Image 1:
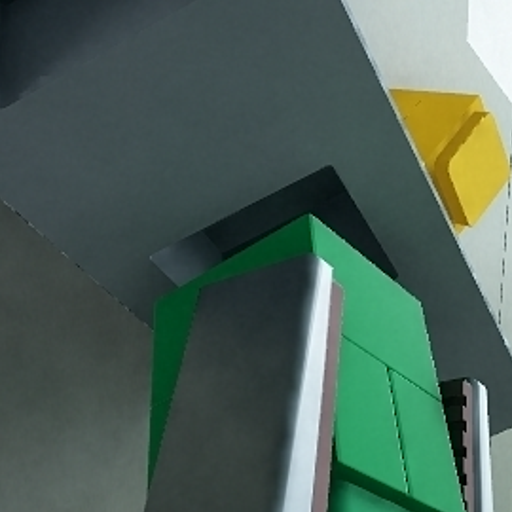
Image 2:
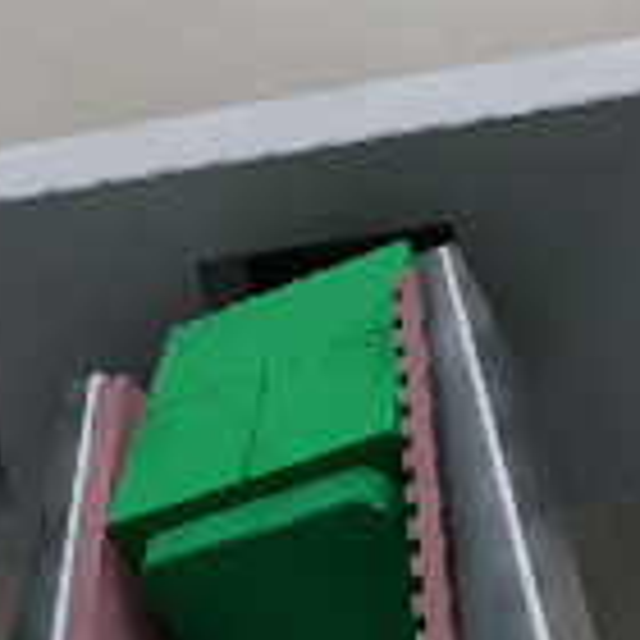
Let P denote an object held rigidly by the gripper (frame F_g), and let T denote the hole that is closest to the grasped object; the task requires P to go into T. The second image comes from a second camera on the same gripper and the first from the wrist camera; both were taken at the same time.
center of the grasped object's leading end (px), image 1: (291, 302)
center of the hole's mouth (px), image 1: (282, 267)
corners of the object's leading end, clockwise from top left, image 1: (152, 301), (308, 211), (422, 303), (277, 372)
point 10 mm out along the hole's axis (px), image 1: (295, 311)
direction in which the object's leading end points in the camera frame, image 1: [-0.09, -0.78, 0.62]
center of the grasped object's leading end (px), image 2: (342, 388)
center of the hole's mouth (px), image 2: (346, 362)
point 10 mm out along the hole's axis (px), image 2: (337, 394)
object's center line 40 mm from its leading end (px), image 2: (314, 607)
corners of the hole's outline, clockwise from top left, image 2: (194, 262), (450, 222), (493, 457), (251, 488)
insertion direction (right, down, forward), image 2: [0.09, -0.24, 0.97]
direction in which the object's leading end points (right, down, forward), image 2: [0.06, -0.39, 0.92]
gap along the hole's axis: 7.6 mm
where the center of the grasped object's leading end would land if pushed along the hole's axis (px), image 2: (348, 364)
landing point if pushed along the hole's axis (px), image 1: (281, 268)

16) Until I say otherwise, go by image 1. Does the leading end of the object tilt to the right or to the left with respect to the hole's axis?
right

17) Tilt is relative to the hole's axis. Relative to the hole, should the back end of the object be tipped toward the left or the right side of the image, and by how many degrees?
Toward the right side, 9 degrees

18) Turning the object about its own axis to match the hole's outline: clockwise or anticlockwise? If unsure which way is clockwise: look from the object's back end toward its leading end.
clockwise

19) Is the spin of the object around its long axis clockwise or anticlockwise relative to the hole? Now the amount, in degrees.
anticlockwise, 14 degrees

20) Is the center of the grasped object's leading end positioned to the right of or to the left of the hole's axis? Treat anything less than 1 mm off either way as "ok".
ok

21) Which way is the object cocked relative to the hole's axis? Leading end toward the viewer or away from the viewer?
toward

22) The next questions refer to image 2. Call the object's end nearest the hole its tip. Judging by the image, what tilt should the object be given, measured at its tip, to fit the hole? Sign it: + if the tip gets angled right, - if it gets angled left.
4°
